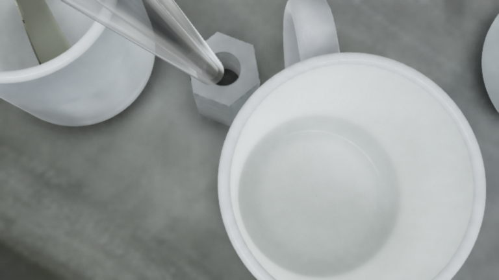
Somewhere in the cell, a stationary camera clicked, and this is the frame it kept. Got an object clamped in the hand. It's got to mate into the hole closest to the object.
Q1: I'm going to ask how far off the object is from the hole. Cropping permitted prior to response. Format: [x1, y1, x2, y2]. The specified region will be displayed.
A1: [140, 10, 260, 130]
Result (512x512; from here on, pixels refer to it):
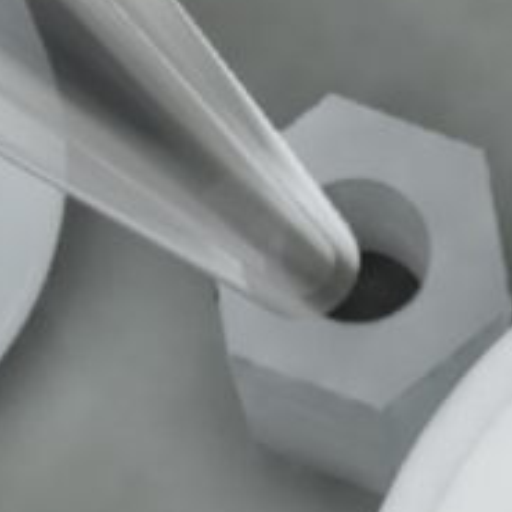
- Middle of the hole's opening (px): (356, 250)
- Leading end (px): (299, 260)
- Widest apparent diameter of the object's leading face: 118 px
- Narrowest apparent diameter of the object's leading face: 117 px
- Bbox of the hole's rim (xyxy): [281, 178, 431, 323]
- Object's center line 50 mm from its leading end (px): (236, 205)
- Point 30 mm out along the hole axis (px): (348, 151)
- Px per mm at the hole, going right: 11.7
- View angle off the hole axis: 14°
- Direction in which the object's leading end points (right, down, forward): [0.02, -0.03, 1.00]
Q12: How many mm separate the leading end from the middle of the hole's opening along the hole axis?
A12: Unclear from nearly end-on: probably 0 to 22 mm. A side view would help.
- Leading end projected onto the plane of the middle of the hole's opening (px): (300, 263)
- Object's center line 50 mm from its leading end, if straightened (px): (268, 79)
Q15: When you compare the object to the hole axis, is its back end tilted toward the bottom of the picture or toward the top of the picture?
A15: Down
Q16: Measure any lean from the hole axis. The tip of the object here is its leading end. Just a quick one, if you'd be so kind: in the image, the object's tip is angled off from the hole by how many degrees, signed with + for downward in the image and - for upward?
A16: -10°
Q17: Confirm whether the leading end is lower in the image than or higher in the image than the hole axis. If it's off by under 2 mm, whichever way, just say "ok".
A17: ok
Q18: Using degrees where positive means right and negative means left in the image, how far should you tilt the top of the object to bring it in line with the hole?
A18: 2°
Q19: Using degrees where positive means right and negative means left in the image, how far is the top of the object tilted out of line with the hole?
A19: -2°
